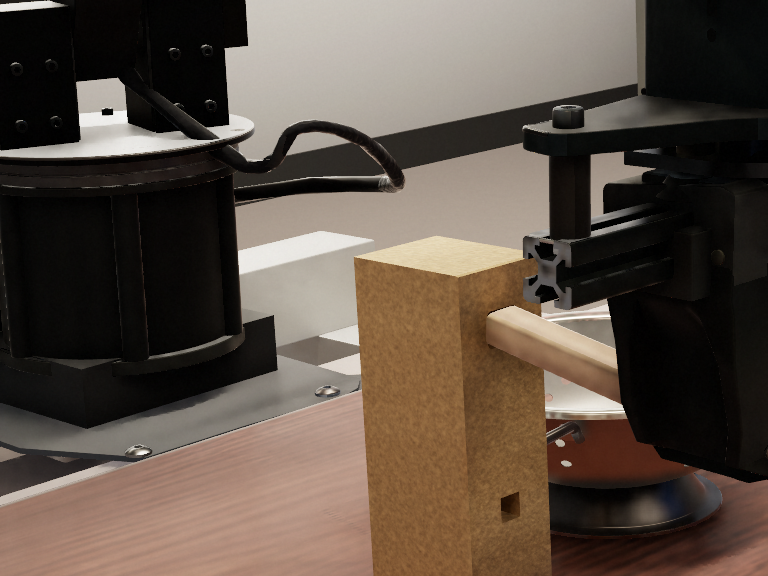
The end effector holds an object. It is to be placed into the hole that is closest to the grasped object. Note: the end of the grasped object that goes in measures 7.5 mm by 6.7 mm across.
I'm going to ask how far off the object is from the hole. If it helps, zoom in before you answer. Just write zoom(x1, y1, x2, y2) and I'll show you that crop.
zoom(450, 240, 640, 430)
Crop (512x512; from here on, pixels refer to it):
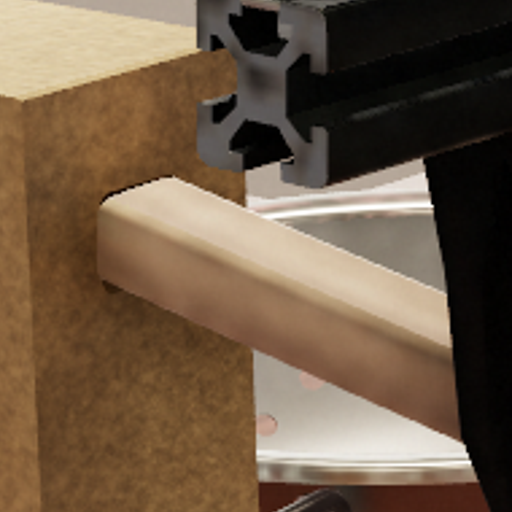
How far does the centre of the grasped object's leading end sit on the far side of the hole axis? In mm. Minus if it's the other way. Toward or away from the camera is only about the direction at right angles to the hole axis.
-2.2
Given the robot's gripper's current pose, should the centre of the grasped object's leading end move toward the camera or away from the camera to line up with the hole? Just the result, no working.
Away
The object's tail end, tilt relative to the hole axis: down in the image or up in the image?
Down
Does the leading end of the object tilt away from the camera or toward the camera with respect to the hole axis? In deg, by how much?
Toward, 3°
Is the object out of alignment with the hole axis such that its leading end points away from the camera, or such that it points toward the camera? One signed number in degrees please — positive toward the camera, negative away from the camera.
3
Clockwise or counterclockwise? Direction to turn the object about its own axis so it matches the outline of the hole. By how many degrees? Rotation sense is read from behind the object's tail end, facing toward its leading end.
Clockwise, 5°
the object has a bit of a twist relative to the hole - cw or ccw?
ccw
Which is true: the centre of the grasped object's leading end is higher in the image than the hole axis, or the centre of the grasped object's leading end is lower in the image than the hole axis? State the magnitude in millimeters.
Higher, 0.5 mm
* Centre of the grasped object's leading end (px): [130, 225]
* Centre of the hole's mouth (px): [141, 233]
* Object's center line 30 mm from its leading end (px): [438, 357]
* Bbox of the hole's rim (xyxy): [98, 171, 183, 296]
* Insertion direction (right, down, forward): [-0.67, -0.14, 0.73]
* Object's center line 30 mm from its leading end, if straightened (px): [444, 290]
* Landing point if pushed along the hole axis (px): [122, 223]
